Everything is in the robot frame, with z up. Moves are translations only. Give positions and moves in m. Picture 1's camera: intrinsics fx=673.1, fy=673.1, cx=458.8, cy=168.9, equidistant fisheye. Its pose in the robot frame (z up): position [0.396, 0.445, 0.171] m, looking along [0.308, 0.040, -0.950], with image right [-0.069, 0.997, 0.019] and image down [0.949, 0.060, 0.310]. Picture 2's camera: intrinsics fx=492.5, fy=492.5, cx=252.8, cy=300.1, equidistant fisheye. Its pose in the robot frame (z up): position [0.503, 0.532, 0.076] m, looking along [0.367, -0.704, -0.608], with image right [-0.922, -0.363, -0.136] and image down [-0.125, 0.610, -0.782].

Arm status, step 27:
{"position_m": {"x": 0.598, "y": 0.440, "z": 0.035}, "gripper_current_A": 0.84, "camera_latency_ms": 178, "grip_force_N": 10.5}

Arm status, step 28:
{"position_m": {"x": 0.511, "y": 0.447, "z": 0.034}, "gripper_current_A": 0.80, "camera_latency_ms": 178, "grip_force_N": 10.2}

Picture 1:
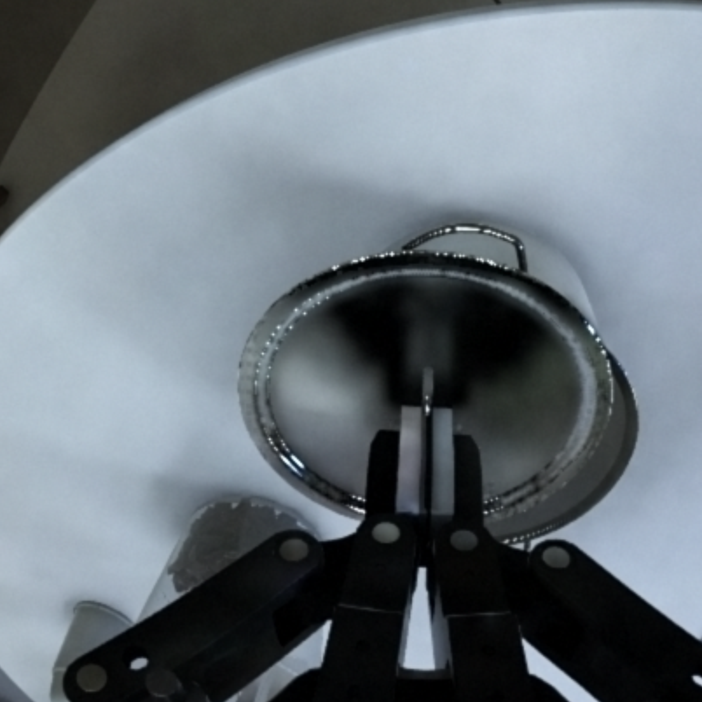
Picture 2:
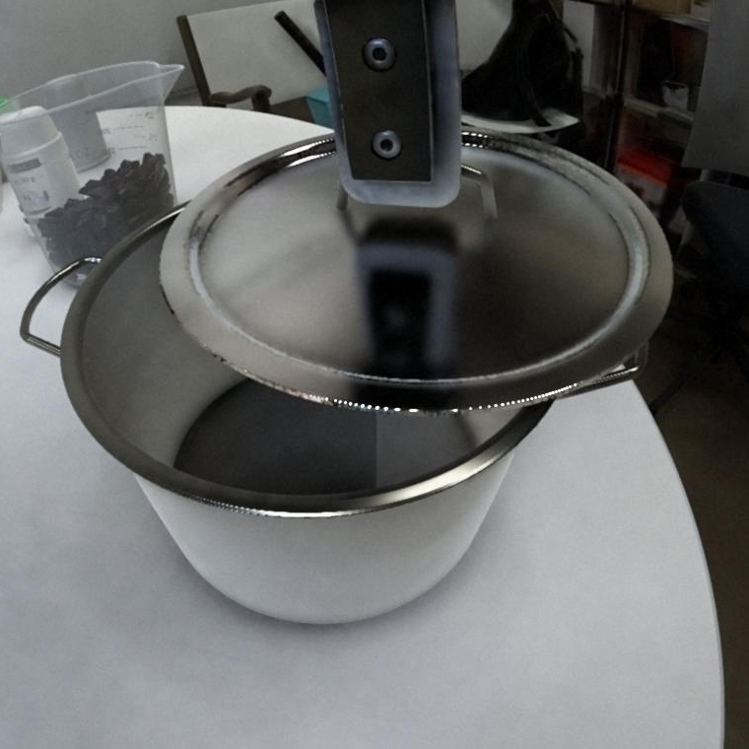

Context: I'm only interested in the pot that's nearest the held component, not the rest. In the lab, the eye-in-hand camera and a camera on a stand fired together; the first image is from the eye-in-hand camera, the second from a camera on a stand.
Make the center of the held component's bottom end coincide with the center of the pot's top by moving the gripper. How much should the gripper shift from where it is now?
{"x": 0.017, "y": 0.015, "z": -0.005}
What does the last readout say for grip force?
10.2 N
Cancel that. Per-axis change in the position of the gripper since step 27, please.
{"x": -0.087, "y": 0.007, "z": -0.001}
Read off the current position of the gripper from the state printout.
{"x": 0.511, "y": 0.447, "z": 0.034}
